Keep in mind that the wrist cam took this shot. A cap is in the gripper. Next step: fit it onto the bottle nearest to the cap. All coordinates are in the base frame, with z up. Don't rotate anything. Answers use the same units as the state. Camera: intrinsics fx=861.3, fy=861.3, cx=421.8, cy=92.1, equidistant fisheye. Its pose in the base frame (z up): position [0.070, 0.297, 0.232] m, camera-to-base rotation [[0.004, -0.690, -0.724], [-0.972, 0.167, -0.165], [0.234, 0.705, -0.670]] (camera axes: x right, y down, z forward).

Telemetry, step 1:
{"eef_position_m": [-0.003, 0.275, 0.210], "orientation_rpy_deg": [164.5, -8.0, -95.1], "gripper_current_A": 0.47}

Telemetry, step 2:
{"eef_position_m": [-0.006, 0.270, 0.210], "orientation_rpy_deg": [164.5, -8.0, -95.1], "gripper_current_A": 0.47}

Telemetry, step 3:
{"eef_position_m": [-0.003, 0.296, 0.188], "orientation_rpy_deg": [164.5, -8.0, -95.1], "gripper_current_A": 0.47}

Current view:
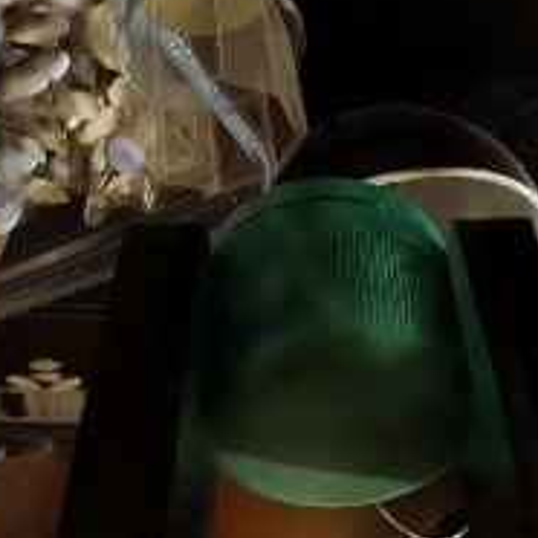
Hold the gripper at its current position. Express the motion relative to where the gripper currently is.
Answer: [0.000, 0.000, 0.000]
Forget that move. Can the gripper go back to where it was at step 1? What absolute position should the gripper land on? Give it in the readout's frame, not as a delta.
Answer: [-0.003, 0.275, 0.210]
